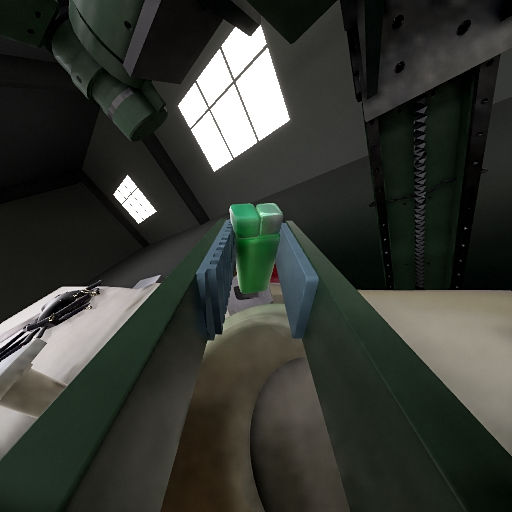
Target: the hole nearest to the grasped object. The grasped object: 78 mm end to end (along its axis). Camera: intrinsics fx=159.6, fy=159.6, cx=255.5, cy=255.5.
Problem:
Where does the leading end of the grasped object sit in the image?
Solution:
(252, 287)
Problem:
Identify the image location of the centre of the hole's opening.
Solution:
(248, 291)
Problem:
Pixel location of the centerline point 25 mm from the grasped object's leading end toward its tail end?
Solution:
(254, 272)
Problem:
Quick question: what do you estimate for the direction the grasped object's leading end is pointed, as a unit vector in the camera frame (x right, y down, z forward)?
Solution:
[-0.06, 0.56, 0.83]
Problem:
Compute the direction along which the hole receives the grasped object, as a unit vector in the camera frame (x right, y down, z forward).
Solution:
[-0.04, 0.56, 0.83]
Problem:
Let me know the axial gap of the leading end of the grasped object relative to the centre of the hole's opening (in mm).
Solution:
15
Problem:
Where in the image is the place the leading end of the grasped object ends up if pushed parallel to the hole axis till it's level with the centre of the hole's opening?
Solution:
(252, 294)
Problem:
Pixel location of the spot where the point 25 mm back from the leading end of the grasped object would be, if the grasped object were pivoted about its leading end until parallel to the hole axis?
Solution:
(253, 272)
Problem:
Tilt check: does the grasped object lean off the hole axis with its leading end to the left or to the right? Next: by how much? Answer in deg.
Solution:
1° left
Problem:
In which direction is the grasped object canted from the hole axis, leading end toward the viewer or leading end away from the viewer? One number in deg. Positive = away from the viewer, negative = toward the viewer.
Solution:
0
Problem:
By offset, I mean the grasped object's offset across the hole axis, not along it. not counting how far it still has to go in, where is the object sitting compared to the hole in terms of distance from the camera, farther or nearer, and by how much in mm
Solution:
nearer, 3 mm
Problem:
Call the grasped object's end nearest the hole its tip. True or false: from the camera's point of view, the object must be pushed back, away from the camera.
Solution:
True
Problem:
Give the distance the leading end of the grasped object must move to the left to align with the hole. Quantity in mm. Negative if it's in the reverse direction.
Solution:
4
